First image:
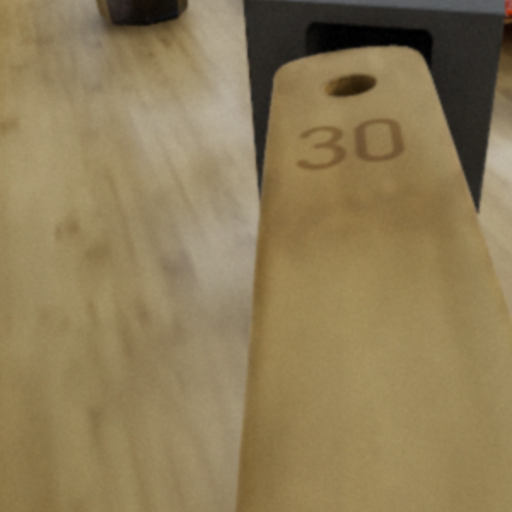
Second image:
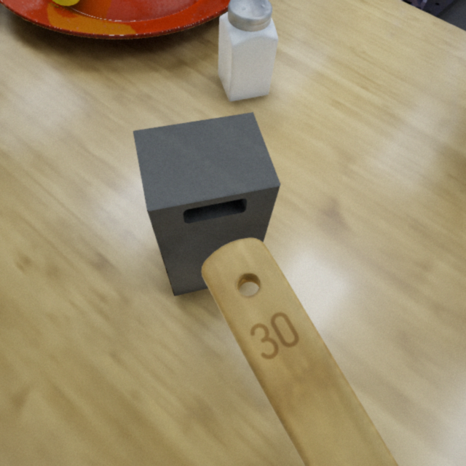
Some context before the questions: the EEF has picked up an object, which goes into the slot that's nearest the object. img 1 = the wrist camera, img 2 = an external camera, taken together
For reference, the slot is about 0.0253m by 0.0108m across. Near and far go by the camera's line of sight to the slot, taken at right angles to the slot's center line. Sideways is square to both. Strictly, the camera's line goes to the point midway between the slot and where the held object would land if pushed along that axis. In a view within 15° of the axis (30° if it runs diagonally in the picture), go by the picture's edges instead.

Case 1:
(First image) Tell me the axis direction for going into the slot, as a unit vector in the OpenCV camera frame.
[0.19, -0.52, 0.84]

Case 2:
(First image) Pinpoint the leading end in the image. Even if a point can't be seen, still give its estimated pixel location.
(349, 70)

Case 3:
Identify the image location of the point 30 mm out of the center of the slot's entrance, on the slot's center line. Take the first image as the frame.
(338, 124)

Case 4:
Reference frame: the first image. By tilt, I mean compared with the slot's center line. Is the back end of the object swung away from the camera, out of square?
No

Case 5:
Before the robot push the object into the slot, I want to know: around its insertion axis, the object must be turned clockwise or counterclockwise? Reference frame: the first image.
Clockwise

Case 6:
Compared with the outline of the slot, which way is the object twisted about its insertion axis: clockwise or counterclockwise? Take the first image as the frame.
It's twisted counterclockwise.

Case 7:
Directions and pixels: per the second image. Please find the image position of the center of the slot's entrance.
(215, 211)

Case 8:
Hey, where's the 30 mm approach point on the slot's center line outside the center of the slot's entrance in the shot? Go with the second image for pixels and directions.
(235, 282)

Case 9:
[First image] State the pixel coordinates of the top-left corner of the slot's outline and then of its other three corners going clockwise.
(304, 21), (433, 30), (429, 82), (306, 71)

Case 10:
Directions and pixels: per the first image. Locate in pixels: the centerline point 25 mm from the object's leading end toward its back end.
(356, 141)

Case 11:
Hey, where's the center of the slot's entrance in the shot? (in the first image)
(367, 51)

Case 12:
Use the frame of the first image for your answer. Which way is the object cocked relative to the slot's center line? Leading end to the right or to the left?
left

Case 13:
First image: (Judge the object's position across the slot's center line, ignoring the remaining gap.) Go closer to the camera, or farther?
Farther.

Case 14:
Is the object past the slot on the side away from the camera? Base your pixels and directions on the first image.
No

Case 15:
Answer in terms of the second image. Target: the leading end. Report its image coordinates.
(226, 248)

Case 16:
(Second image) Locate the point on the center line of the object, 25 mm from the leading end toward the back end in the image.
(260, 308)

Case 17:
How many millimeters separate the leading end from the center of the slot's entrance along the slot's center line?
18.0 mm

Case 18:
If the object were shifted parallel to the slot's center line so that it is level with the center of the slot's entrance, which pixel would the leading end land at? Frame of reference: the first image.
(365, 32)

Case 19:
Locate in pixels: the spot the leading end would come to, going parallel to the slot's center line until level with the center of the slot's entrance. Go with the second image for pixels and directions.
(214, 206)
